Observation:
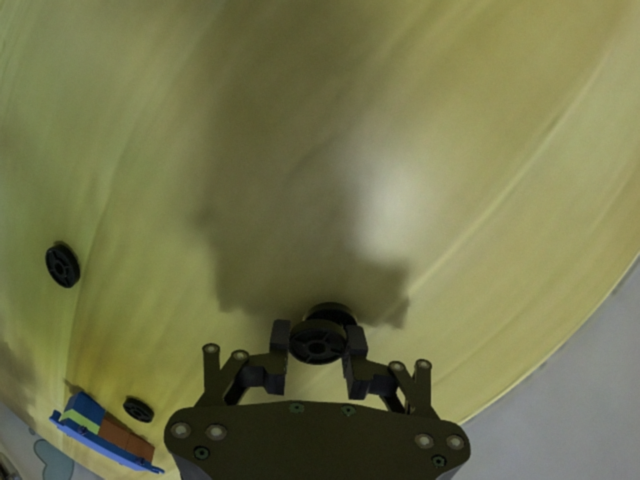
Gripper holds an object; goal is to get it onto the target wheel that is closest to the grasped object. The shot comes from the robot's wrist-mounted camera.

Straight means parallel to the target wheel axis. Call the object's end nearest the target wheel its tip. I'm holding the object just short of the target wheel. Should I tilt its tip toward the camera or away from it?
Away from the camera.
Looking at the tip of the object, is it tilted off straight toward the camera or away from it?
Toward
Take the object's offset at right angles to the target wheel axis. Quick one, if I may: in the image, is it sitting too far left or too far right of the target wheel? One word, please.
left
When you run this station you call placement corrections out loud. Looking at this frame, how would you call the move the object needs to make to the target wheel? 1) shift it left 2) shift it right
2
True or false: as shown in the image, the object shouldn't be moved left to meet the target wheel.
True
